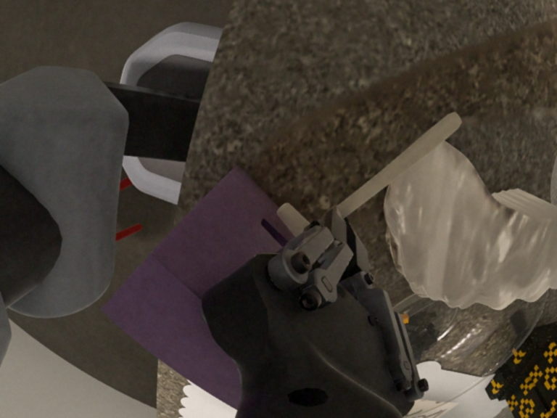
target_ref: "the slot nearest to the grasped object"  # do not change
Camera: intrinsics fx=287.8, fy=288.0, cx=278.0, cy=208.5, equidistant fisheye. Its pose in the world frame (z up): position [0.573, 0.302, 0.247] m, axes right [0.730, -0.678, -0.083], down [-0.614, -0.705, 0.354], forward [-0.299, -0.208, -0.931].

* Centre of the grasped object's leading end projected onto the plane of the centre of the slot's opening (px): (295, 246)
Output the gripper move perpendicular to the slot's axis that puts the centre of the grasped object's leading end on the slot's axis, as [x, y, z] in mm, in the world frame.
[0.0, 3.9, 9.9]
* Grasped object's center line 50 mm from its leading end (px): (360, 197)
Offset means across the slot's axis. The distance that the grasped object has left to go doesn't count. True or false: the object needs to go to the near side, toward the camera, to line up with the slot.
True
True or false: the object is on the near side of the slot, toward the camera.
False
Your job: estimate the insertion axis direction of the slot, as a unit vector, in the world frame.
[-1.00, 0.00, 0.00]
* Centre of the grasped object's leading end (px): (300, 242)
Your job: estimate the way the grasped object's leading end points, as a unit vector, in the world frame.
[-1.00, 0.02, 0.00]
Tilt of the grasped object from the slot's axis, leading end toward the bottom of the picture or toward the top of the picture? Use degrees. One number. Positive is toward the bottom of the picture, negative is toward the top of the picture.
-1
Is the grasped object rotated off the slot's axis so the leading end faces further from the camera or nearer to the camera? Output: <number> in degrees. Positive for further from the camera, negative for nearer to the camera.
-1
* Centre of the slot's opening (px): (290, 249)
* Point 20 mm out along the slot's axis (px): (314, 231)
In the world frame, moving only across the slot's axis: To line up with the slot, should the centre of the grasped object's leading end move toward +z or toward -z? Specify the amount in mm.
+z, 9.9 mm
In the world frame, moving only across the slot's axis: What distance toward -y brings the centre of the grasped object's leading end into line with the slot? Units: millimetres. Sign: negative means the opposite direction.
-3.9
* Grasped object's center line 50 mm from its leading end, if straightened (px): (359, 196)
